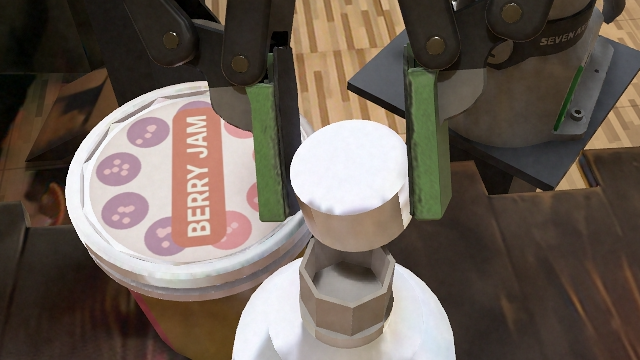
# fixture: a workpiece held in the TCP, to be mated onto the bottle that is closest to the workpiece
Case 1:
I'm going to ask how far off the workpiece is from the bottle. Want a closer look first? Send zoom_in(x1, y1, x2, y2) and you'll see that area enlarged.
zoom_in(250, 100, 510, 360)
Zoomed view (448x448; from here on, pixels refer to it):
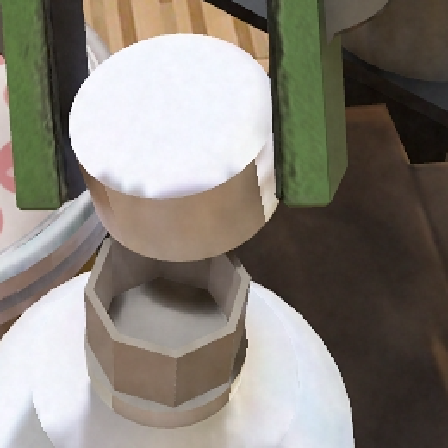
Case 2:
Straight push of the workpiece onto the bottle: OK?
Not yet. Tilt the workpiece's upper end 10° right and 3° away from the camera, pivoting on its lower end. Move the workpiece 2 mm left and 17 mm toward the camera. Then slide it straight on.
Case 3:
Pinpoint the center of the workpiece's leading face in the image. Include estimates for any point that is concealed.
(187, 178)
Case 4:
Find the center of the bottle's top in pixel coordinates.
(168, 283)
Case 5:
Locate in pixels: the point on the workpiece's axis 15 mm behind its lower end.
(174, 125)
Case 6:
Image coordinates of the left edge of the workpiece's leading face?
(92, 183)
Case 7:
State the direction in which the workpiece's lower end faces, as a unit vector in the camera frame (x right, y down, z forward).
[0.19, 0.60, 0.78]
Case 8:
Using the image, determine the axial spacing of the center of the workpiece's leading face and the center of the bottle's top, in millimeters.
6
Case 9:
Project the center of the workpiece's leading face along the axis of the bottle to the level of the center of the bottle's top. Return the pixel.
(186, 201)
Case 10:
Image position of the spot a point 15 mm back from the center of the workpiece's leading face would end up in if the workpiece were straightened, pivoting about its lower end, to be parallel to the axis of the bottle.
(190, 121)
